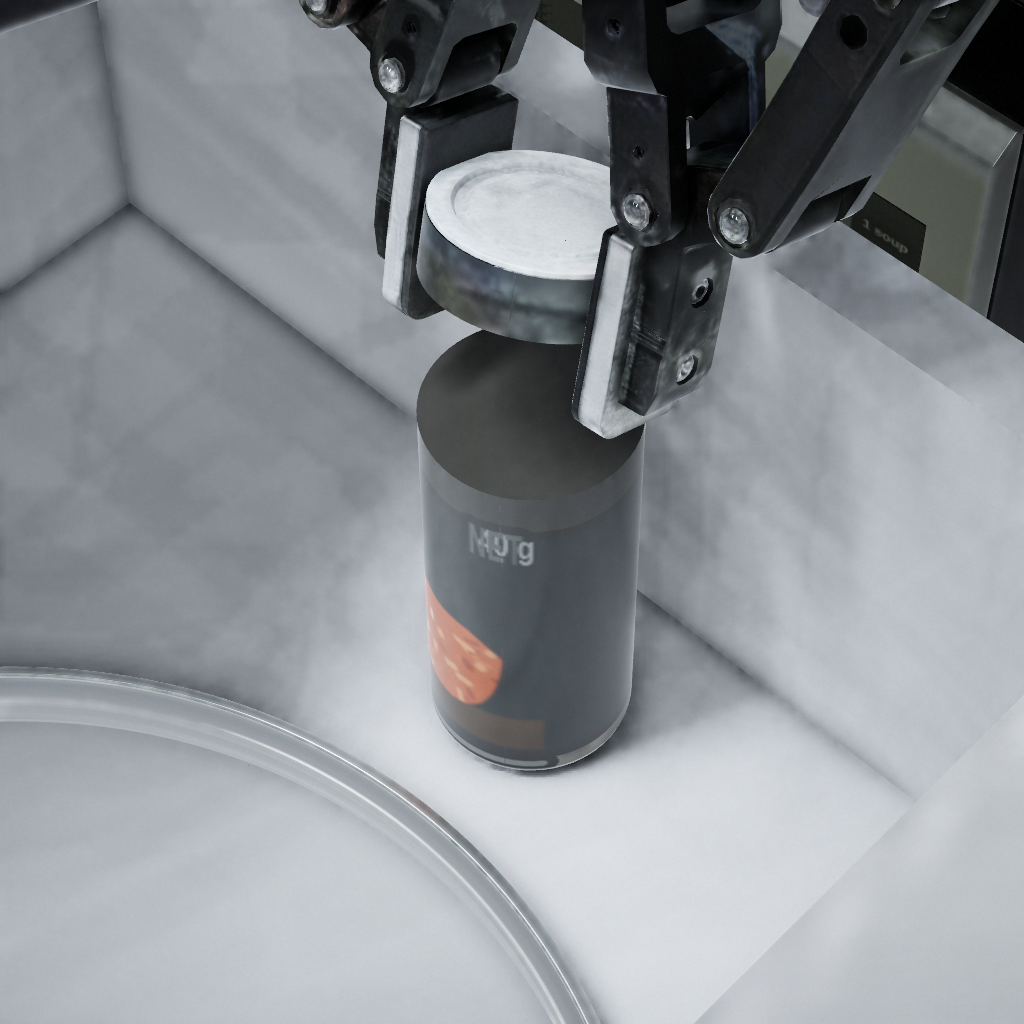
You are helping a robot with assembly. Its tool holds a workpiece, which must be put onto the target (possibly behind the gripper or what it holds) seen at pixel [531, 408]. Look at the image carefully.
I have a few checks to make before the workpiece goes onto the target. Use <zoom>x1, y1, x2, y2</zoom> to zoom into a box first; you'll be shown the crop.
<zoom>240, 130, 760, 650</zoom>
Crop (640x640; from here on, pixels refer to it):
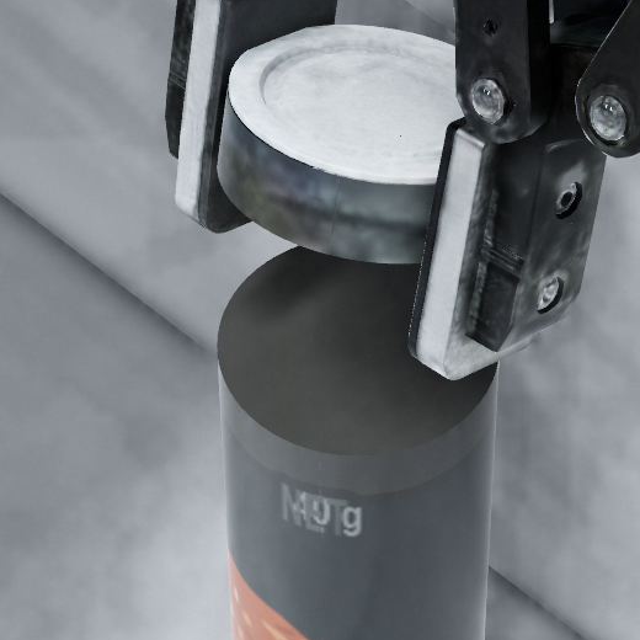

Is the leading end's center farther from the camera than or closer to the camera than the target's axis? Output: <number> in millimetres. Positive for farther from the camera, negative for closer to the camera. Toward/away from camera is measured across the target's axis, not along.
0

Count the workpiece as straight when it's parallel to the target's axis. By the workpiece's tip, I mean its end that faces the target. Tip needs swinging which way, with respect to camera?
Away from the camera.

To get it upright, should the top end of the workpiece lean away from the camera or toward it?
toward

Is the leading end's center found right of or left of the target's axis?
right

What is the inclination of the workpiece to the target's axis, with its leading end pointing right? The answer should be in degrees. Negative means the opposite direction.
-8

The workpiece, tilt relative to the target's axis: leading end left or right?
left
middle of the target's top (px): (358, 342)
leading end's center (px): (366, 182)
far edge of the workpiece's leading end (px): (360, 108)
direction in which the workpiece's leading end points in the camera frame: [-0.13, 0.81, 0.57]
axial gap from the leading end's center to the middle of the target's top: 35 mm
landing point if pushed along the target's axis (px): (365, 344)
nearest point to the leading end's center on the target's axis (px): (359, 181)
